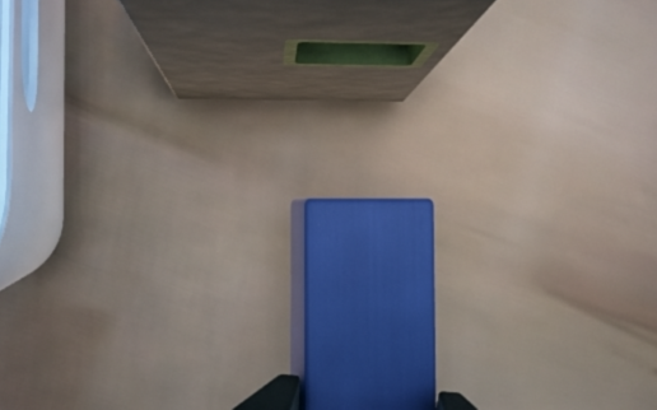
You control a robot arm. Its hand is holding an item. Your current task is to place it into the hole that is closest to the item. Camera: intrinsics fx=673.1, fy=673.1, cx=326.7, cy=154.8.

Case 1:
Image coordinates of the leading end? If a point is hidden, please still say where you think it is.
(360, 198)
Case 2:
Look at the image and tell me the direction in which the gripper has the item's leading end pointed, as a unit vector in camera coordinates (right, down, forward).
[0.00, -1.00, 0.07]
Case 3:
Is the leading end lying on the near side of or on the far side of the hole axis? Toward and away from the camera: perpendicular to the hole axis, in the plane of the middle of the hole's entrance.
Near side
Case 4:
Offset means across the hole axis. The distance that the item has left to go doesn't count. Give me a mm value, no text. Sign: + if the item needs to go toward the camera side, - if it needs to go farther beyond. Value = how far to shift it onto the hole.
-6.7
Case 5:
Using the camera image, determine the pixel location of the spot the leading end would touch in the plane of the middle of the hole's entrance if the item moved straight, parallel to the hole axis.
(358, 45)
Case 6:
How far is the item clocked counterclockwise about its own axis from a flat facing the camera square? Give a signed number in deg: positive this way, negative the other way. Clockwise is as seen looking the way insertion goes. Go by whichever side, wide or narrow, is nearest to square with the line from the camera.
-17
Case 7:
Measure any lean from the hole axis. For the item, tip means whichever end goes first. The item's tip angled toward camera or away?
toward
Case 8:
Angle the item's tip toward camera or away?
away
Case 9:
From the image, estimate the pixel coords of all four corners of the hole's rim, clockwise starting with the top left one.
(297, 41), (427, 44), (410, 65), (294, 63)
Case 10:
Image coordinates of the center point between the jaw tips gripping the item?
(367, 396)
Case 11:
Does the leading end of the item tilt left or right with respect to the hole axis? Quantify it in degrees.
0 degrees
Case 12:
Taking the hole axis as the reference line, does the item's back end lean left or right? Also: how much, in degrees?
0 degrees
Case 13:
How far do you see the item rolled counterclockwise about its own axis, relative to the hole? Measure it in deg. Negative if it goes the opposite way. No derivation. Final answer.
-10
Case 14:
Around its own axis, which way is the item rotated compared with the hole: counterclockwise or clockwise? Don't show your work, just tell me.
Clockwise
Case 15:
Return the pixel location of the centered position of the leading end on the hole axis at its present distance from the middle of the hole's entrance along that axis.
(359, 200)
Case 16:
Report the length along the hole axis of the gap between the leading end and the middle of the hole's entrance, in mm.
30.8
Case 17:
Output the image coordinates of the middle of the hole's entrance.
(357, 54)
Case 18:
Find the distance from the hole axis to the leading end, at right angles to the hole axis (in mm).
6.7
